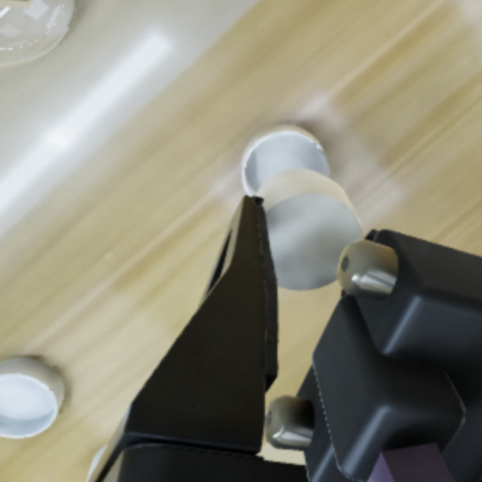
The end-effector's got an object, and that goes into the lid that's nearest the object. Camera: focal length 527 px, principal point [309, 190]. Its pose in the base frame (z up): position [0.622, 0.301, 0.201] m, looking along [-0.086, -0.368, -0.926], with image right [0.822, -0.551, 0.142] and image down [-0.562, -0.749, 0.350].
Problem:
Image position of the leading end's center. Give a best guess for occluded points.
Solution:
[295, 208]

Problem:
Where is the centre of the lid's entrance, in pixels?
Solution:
[286, 174]

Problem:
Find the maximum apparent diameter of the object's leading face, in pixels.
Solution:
86

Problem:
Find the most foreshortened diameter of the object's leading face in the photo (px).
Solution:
76

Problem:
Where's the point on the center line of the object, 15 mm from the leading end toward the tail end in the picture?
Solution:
[302, 230]

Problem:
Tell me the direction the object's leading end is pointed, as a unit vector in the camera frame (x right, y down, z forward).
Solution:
[-0.17, -0.42, 0.89]

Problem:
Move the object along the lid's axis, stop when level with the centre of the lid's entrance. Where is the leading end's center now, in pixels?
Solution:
[287, 180]

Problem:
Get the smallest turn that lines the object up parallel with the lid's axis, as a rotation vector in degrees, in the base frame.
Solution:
[-4, 1, 0]

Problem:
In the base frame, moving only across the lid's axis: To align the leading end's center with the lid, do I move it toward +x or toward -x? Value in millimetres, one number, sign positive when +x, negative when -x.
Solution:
1

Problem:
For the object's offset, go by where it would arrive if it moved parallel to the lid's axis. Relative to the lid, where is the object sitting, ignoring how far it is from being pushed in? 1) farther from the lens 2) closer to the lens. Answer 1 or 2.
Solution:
1

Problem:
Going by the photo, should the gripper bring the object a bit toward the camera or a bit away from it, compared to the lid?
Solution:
A bit toward the camera, 3 mm.

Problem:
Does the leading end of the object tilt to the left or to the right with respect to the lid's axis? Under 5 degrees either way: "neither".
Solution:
neither

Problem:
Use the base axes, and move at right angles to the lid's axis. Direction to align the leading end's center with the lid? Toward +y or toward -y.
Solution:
+y

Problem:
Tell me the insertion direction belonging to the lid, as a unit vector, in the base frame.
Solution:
[0.00, 0.00, -1.00]
